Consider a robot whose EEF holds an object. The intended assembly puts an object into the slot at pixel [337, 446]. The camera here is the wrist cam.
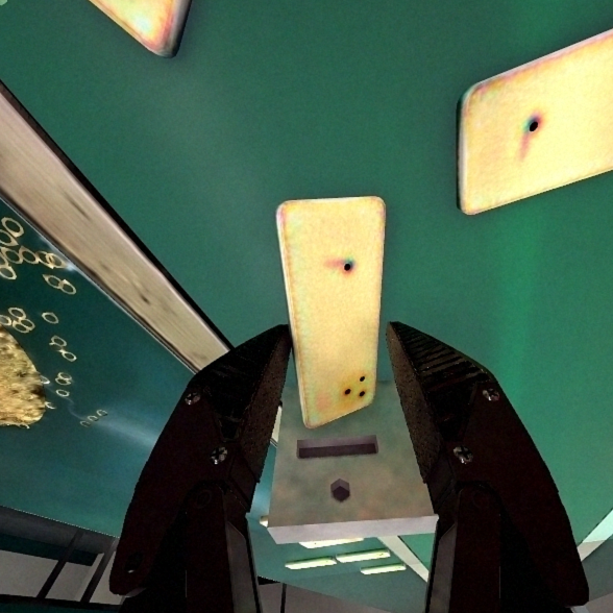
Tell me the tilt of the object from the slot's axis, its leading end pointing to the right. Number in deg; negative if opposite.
0
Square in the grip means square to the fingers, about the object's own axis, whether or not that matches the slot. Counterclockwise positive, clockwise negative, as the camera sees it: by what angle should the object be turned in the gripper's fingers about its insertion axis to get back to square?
-28°
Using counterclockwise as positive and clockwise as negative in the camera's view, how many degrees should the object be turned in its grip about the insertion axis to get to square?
-28°
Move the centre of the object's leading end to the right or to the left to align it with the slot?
left
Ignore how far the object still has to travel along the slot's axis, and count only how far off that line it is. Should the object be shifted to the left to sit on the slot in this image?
Yes
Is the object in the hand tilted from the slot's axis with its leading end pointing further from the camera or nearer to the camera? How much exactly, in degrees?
nearer, 9 degrees
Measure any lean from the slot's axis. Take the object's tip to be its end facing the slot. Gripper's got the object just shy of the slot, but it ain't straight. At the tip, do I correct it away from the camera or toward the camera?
Away
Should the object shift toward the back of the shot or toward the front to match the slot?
Toward the front
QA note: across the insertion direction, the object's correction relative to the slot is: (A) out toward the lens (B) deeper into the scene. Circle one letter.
A
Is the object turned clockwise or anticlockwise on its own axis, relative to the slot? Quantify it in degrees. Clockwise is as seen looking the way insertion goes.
anticlockwise, 24 degrees
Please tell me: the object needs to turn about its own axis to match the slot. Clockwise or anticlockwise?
clockwise
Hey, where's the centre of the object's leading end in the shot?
[340, 412]
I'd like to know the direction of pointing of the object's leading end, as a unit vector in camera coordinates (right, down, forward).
[0.04, 0.88, 0.48]
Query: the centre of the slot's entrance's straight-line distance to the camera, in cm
18.3 cm
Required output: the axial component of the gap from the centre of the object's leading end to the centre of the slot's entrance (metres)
0.024 m
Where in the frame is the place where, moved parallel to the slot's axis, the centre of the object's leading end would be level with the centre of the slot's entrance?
[340, 432]
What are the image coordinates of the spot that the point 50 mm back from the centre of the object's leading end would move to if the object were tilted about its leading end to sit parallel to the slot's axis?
[339, 356]
